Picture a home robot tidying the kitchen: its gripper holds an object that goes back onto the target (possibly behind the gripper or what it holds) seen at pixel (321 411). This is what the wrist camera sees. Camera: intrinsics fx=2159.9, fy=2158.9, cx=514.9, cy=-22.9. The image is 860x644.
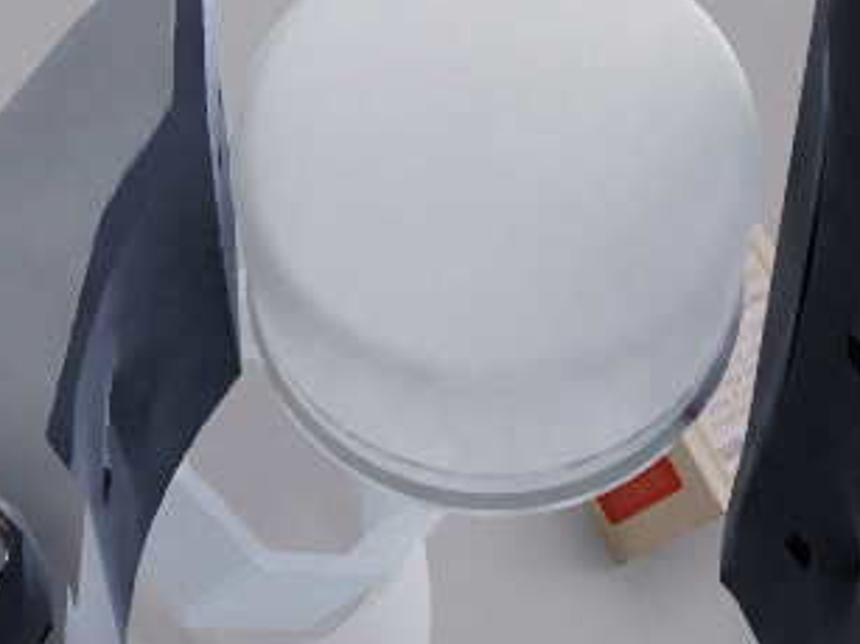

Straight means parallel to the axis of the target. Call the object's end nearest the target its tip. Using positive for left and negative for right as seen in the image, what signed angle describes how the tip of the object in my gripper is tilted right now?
-26°

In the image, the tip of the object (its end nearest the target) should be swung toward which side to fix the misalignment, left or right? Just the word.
left
